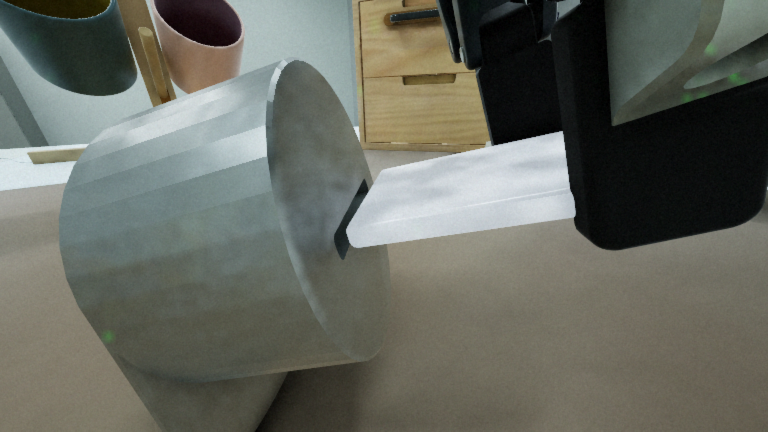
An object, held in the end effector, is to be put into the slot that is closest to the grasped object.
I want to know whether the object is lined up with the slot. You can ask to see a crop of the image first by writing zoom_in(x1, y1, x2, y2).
zoom_in(290, 90, 600, 400)
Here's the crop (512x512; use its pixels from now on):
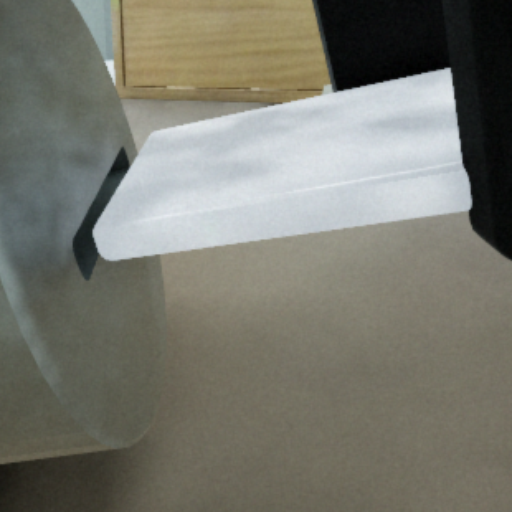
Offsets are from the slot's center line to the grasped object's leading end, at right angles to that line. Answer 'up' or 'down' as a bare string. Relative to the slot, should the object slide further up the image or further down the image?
down
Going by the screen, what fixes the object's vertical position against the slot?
Bring it lower
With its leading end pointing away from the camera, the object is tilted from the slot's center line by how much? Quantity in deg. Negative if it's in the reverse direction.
4
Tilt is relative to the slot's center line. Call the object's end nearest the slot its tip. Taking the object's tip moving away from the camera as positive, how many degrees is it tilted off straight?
4°
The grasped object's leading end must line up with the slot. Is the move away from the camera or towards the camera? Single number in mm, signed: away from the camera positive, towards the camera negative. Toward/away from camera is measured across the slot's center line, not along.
0.5
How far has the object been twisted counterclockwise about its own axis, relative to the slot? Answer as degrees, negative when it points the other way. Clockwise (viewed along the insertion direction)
0
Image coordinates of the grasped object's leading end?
[130, 180]
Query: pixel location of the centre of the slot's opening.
[110, 195]
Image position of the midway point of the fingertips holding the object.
[466, 173]
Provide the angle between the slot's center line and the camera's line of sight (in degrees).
75
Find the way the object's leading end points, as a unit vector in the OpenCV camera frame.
[-0.96, 0.16, 0.23]
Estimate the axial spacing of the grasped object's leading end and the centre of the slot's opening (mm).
4.8
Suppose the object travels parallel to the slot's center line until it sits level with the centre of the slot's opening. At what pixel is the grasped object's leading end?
[107, 185]
